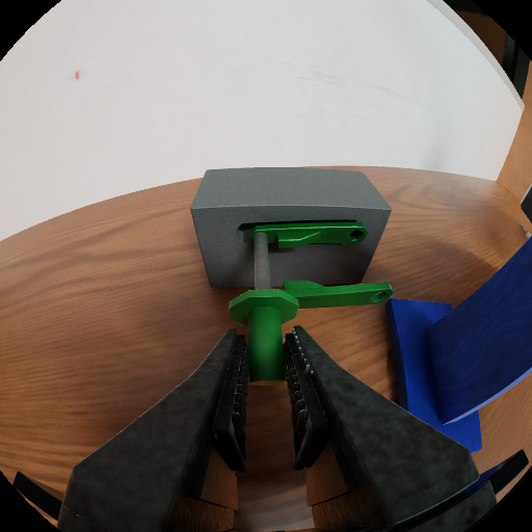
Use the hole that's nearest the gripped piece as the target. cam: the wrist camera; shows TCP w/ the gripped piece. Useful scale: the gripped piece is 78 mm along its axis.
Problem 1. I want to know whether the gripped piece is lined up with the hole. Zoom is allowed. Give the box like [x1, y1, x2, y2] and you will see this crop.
[140, 130, 430, 420]
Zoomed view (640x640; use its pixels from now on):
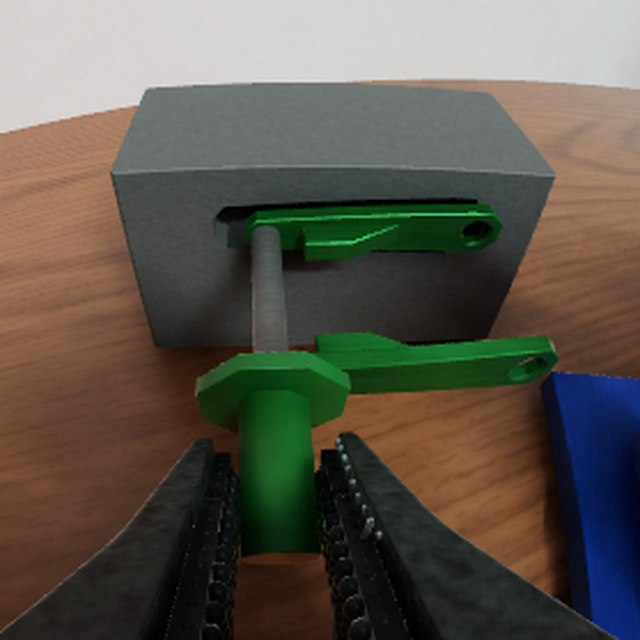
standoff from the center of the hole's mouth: 1.3 mm
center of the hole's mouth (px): (353, 226)
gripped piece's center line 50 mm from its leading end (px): (419, 400)
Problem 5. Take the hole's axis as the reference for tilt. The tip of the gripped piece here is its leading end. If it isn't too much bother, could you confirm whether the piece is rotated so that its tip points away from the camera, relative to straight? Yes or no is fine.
No
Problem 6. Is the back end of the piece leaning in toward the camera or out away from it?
away
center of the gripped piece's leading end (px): (377, 222)
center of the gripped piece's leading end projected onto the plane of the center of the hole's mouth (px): (376, 219)
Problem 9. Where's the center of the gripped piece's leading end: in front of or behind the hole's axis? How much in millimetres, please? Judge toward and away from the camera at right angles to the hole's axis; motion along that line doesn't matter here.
in front, 0.3 mm
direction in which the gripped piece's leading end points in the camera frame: [-0.05, -0.78, 0.62]
